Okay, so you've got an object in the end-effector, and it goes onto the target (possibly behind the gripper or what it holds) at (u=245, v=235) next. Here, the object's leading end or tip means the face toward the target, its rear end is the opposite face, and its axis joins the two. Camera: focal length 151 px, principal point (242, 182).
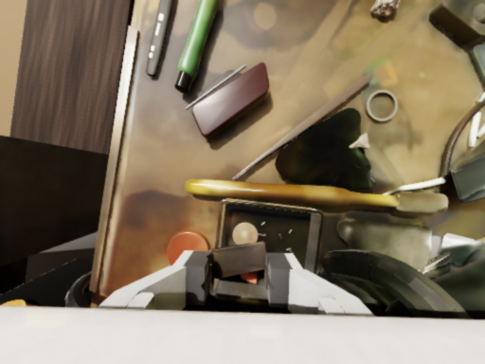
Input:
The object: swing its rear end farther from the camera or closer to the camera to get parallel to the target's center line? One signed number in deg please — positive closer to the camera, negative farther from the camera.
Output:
1
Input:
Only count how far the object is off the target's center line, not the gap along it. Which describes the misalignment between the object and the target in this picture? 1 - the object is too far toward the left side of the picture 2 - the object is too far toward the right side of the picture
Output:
1
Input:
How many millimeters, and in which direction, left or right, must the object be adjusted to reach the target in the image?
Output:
3.8 mm, right
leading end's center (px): (239, 257)
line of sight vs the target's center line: 21 degrees
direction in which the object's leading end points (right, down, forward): [0.00, -0.04, 1.00]
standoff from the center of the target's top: 33.4 mm
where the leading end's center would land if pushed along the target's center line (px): (240, 235)
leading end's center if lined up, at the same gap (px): (246, 258)
